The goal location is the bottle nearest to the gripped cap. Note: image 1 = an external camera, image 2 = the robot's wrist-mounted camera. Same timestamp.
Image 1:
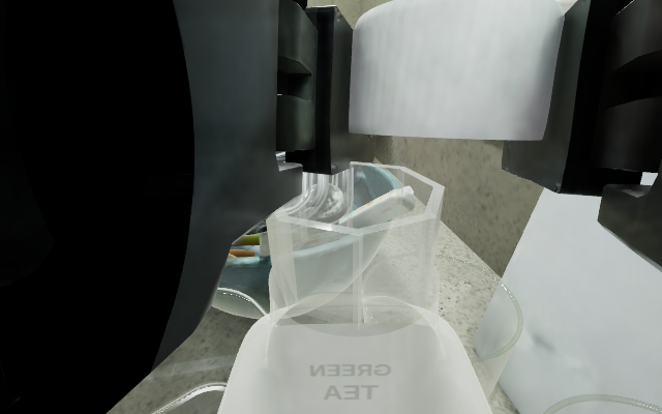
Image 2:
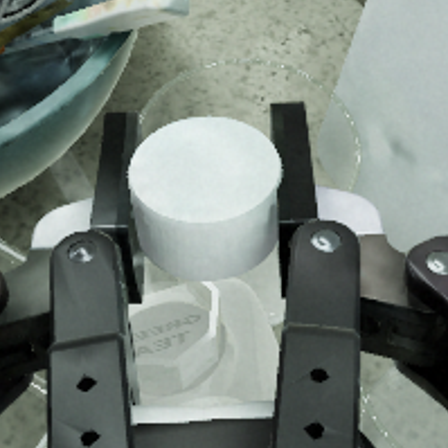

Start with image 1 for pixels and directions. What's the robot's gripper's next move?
Tilt the gripped cap's tail end 12° nearer to the camera, pivoting on its lower end. Shift the gripped cap 12.0 mm to the left and 15.8 mm nearer to the camera. Then guide it straight on.
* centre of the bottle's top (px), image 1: [353, 188]
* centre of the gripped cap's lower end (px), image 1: [437, 135]
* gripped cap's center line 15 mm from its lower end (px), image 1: [448, 37]
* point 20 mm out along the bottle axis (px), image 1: [353, 22]
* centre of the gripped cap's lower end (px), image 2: [208, 223]
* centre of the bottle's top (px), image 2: [159, 309]
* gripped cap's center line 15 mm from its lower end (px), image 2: [204, 172]
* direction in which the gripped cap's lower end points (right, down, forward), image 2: [0.05, 0.72, 0.69]
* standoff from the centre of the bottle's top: 4.0 mm
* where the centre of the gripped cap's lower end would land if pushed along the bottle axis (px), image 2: [209, 233]
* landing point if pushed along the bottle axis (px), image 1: [434, 158]
